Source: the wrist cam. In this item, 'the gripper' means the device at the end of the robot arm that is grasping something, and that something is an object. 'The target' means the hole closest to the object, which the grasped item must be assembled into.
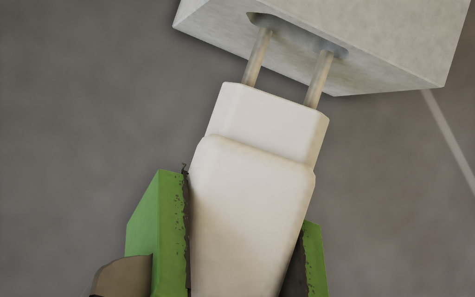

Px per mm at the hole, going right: 3.7

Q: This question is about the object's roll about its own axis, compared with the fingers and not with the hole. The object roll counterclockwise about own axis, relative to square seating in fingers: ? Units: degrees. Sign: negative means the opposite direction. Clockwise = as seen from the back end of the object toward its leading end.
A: 16
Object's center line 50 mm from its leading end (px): (239, 212)
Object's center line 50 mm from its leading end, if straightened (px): (240, 213)
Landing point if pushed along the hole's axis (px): (297, 40)

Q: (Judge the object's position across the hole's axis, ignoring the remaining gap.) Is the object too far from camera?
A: Yes

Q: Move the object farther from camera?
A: No
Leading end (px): (297, 41)

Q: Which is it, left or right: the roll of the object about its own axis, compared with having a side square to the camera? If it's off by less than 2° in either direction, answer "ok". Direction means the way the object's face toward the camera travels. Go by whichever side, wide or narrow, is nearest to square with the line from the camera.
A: Right
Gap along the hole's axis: 0.4 mm
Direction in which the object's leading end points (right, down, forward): [0.32, -0.94, 0.06]
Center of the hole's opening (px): (299, 36)
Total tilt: 0°
